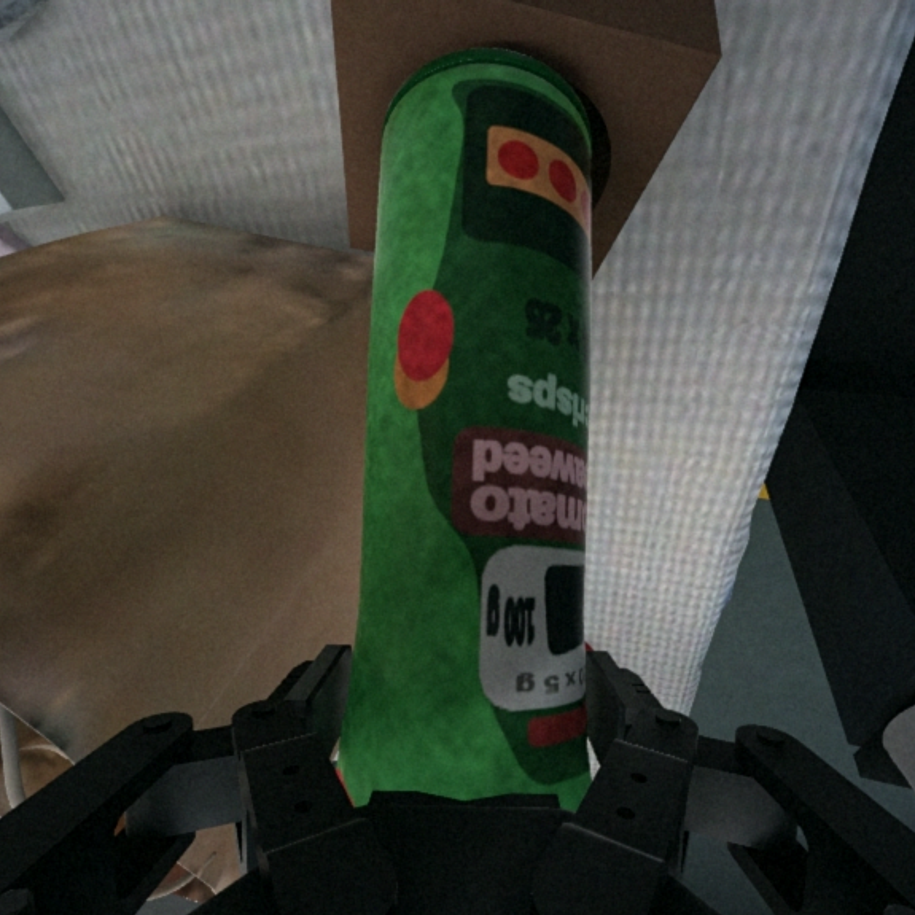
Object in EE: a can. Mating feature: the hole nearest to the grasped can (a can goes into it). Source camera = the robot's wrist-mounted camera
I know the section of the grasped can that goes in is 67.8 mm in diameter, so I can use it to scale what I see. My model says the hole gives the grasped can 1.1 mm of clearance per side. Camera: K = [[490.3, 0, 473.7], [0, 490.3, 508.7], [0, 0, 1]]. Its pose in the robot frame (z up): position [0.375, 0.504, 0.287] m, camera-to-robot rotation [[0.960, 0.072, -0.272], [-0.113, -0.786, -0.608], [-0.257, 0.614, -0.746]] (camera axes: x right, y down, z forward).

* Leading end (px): [486, 153]
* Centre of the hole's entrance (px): [509, 175]
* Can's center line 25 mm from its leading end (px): [483, 222]
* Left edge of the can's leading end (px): [384, 151]
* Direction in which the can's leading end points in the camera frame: [0.04, -0.99, 0.14]
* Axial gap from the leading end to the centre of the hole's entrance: 5.6 mm
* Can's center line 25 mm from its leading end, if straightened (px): [483, 214]
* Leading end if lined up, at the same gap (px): [509, 188]
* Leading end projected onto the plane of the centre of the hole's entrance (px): [487, 140]
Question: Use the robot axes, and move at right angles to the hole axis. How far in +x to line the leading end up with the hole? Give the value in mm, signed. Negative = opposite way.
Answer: 5.1
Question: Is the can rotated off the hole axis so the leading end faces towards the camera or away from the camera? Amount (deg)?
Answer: 8° towards
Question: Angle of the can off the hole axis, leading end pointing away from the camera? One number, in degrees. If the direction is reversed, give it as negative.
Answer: -8
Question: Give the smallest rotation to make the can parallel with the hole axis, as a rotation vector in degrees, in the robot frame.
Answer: [-8, 1, 2]
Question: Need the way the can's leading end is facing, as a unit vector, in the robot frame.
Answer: [-0.07, 0.69, -0.72]
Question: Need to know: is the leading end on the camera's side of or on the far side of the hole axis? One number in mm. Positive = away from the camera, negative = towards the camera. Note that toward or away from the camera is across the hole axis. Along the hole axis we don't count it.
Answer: -12.6
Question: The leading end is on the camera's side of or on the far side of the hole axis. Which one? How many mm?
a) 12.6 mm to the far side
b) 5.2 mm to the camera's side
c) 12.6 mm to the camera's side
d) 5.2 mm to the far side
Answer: c
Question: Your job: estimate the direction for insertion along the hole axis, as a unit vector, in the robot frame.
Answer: [-0.10, 0.59, -0.80]
